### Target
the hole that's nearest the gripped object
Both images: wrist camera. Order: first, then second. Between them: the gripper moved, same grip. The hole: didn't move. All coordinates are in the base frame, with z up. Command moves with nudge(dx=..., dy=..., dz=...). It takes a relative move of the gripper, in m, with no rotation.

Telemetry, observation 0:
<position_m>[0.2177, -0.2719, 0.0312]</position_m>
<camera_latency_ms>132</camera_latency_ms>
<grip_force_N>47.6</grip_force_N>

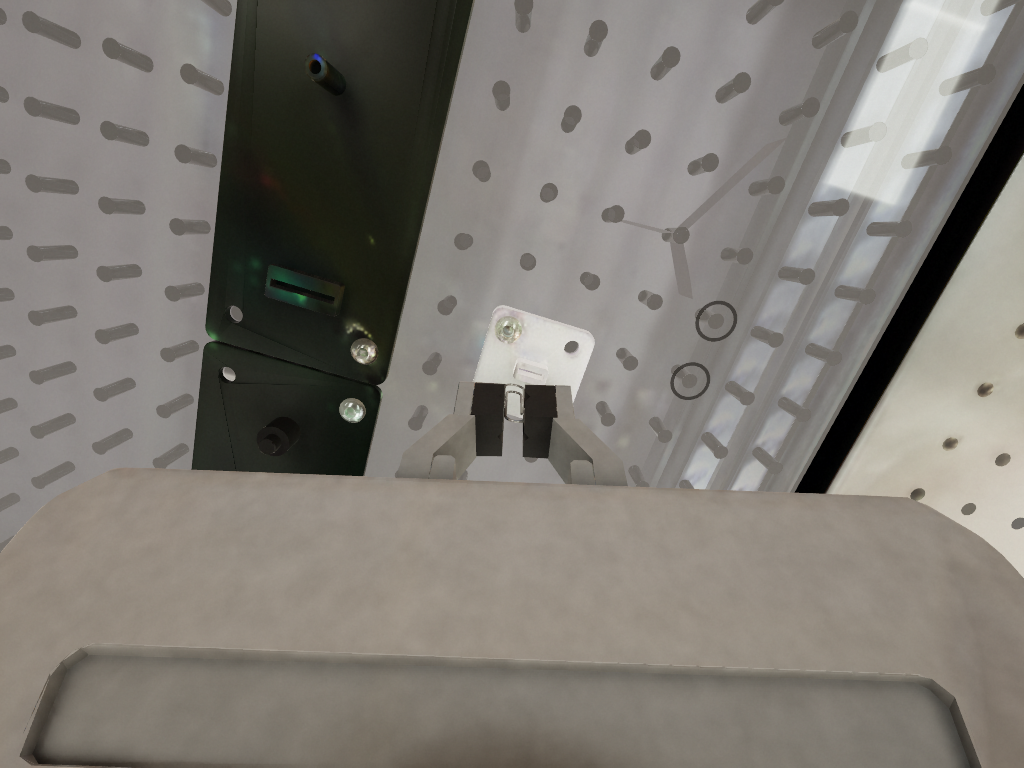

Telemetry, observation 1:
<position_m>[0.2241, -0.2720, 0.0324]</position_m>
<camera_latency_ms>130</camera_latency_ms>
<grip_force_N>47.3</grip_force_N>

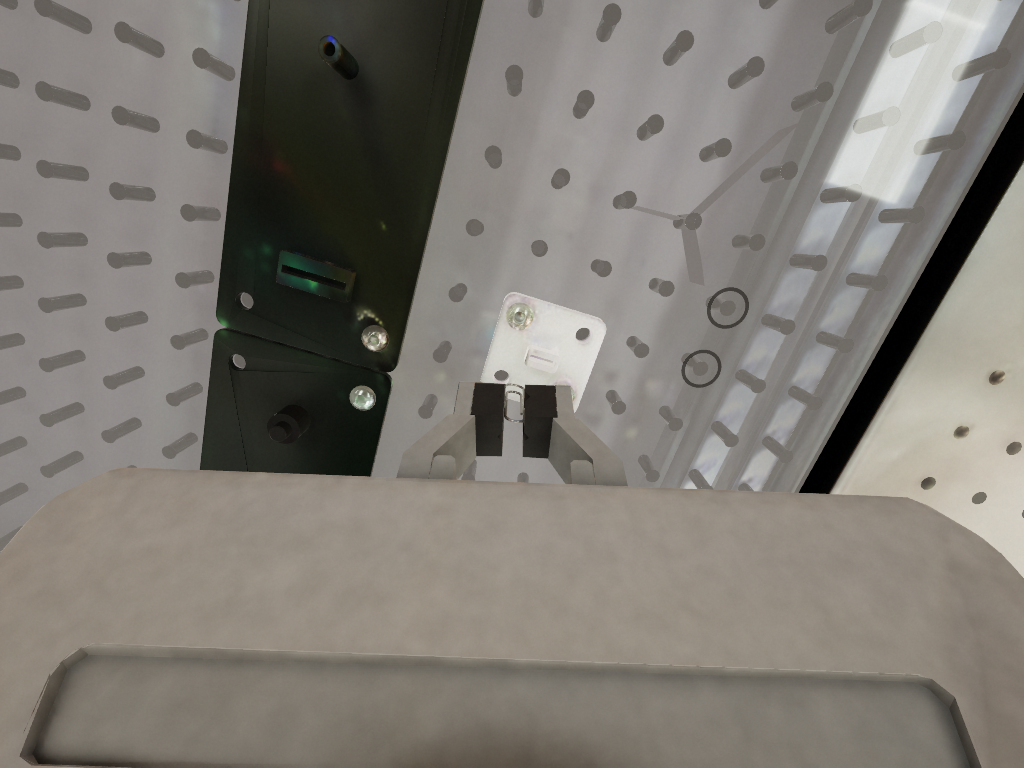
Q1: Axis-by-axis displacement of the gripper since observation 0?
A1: [0.0064, -0.0001, 0.0012]
